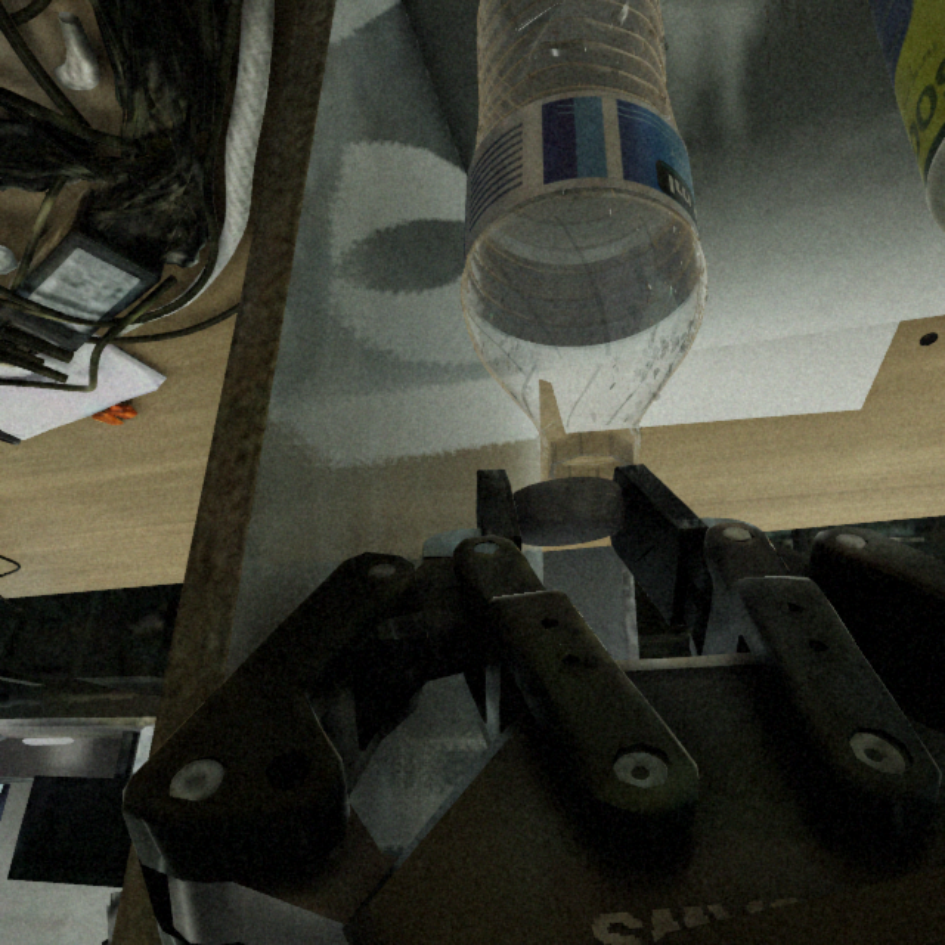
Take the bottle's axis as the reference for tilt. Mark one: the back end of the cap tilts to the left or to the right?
right
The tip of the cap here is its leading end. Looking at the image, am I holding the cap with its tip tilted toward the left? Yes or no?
Yes
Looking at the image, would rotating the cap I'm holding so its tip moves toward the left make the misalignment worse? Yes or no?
Yes
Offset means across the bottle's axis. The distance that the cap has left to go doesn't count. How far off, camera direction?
5.5 mm too close to the camera.
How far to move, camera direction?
5.5 mm away from the camera.
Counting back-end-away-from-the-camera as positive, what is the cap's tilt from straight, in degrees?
7 degrees
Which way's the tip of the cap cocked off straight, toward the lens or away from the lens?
Toward
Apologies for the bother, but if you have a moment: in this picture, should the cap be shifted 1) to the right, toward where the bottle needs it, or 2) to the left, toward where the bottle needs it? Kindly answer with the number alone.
1
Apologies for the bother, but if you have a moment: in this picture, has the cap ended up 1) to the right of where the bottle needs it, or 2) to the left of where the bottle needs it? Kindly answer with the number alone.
2
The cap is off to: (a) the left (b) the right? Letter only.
a
